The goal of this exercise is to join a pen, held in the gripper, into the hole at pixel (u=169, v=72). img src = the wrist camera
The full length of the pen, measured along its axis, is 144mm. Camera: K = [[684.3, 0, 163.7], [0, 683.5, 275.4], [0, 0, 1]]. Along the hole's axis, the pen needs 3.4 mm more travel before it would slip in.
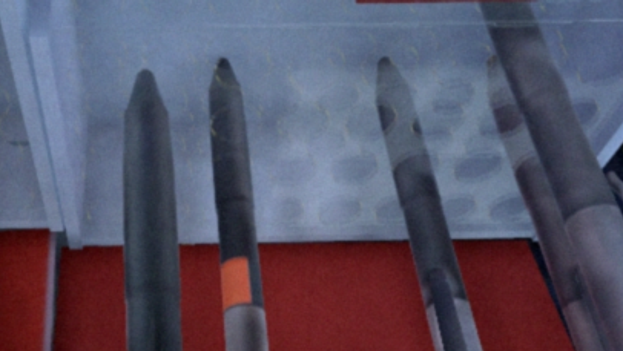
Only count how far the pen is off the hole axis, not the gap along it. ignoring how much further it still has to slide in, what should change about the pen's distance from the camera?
make it farther
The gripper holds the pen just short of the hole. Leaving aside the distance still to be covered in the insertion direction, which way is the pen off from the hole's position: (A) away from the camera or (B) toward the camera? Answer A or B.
B
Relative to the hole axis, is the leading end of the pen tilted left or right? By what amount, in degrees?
left, 0.7 degrees
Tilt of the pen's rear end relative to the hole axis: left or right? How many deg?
right, 0.7 degrees
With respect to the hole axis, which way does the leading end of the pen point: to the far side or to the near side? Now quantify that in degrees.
near side, 5.4 degrees
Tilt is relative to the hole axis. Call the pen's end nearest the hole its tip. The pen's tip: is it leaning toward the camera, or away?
toward
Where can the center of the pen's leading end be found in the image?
(145, 72)
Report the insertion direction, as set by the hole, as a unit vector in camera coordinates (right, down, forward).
[-0.03, -0.82, 0.57]
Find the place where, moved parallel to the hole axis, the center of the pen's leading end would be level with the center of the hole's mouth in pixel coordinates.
(144, 63)
